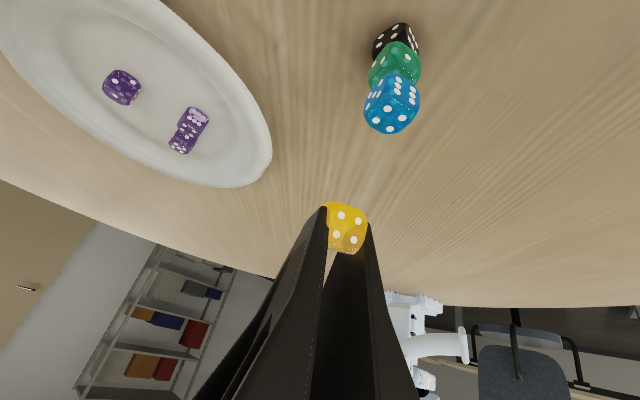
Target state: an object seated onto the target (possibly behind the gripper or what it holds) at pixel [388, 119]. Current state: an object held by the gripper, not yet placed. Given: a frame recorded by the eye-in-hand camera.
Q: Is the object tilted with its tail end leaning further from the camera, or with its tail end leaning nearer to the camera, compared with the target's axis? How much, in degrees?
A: 15 degrees further
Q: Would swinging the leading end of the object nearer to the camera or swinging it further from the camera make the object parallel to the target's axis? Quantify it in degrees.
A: 15 degrees further
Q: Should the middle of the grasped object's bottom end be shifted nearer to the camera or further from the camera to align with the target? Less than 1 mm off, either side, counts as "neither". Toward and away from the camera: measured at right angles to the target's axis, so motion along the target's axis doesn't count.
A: nearer
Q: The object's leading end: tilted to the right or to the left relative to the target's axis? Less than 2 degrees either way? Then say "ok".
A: right
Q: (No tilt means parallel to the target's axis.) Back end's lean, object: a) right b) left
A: b
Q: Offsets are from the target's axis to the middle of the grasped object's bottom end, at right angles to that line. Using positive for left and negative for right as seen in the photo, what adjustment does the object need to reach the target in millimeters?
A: -9.5 mm
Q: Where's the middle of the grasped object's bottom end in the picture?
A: (343, 208)
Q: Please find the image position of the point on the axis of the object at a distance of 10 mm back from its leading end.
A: (335, 237)
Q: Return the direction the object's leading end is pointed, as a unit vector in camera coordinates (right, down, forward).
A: [0.26, -0.94, 0.23]
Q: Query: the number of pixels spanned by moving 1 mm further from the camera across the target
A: 2.5
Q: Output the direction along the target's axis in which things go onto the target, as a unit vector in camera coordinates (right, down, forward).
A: [0.23, -0.84, 0.48]
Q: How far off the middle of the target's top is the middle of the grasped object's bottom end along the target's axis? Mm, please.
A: 27.5 mm
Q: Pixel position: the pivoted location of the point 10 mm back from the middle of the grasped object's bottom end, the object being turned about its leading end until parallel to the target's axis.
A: (337, 235)
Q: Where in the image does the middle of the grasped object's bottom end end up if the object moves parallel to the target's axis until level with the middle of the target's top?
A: (356, 146)
